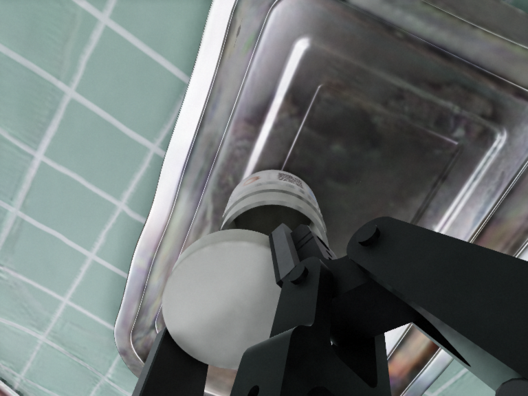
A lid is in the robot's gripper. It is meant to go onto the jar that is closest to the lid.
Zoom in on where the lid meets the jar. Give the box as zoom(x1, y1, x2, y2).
zoom(100, 110, 360, 370)
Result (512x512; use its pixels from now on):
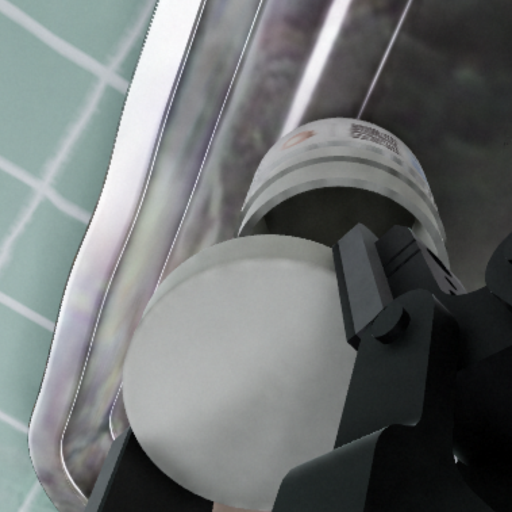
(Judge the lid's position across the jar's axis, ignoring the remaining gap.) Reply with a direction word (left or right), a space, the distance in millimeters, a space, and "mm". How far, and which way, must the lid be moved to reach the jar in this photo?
right 12.4 mm
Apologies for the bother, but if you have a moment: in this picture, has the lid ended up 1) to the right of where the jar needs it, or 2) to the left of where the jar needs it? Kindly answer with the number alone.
2
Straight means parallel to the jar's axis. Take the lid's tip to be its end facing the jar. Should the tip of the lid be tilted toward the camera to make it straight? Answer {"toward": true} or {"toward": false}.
{"toward": true}
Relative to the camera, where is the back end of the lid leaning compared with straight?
Toward the camera
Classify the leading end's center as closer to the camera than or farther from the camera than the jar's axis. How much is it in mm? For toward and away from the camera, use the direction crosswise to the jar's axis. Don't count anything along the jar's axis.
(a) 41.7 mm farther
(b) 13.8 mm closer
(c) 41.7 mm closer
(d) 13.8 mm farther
d
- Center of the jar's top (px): [338, 282]
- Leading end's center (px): [270, 358]
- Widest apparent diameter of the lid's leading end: 265 px
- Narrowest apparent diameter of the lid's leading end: 235 px
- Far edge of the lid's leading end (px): [261, 469]
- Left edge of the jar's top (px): [227, 271]
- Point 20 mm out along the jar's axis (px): [338, 337]
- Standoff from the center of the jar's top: 8.9 mm
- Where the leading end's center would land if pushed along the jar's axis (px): [274, 333]
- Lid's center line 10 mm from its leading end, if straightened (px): [264, 391]
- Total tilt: 5 degrees
